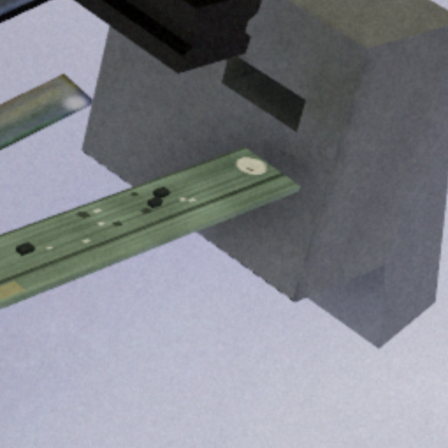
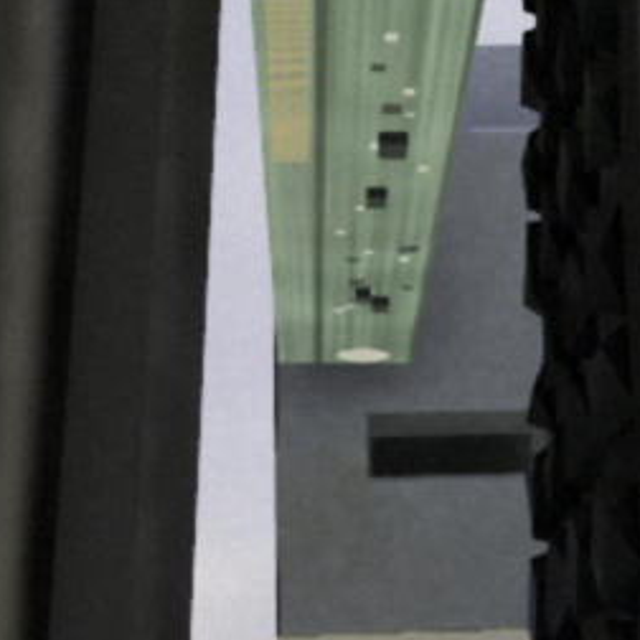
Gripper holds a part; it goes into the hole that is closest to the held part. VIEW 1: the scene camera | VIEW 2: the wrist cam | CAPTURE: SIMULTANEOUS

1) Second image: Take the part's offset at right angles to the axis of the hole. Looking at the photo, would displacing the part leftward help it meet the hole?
No

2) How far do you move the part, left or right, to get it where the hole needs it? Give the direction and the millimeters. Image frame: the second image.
10.9 mm right

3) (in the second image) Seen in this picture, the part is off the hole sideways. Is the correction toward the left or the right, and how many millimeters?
Toward the right, 10.9 mm

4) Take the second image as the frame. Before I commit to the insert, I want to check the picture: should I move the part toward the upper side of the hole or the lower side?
Move it toward the lower side in the picture.

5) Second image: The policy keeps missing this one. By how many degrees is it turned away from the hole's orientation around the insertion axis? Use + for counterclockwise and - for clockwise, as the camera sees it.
-2°

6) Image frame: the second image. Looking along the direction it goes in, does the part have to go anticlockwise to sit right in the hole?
Yes
